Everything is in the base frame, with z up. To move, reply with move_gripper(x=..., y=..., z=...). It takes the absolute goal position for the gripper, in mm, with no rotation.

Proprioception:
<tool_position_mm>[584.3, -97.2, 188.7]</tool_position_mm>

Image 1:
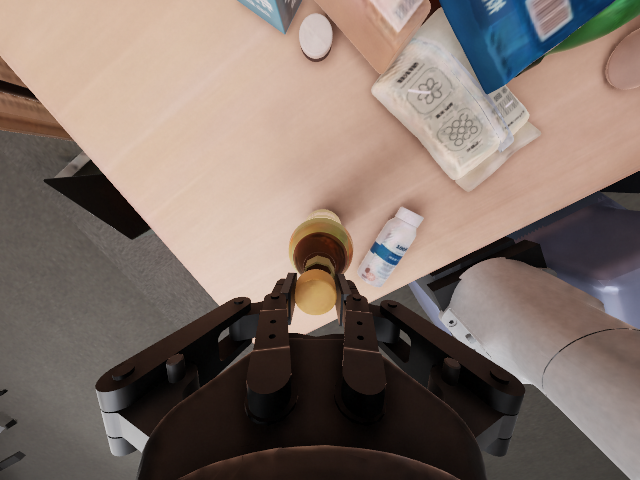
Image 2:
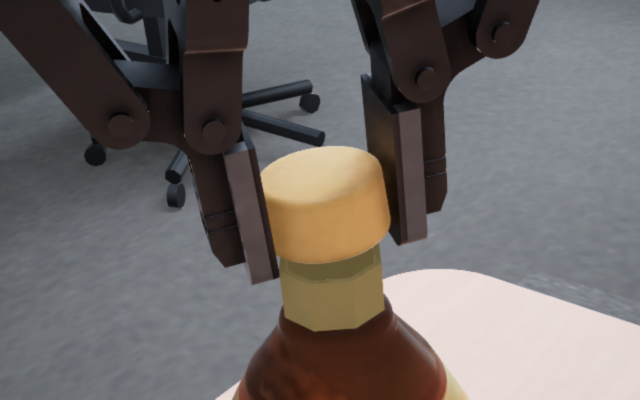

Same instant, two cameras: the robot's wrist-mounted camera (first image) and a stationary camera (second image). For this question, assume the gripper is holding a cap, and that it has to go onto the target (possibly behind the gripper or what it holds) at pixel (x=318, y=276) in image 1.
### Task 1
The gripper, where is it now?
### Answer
[584.3, -97.2, 188.7]

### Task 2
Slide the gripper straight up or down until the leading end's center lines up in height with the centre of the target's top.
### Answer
move_gripper(x=584.3, y=-97.2, z=186.4)
